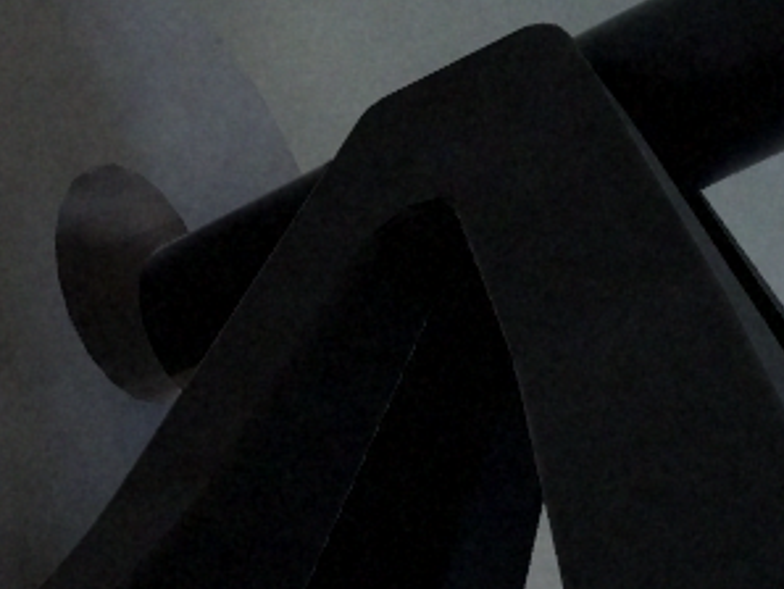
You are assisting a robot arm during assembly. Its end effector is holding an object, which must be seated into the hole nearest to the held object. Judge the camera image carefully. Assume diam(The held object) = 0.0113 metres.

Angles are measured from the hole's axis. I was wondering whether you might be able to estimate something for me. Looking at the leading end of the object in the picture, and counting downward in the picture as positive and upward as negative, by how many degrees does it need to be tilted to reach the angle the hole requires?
-6.1°

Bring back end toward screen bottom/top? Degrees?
Toward screen bottom, 6.1°

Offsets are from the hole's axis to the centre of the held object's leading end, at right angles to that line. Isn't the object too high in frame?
No

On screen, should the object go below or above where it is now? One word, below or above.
above

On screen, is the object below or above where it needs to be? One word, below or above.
below
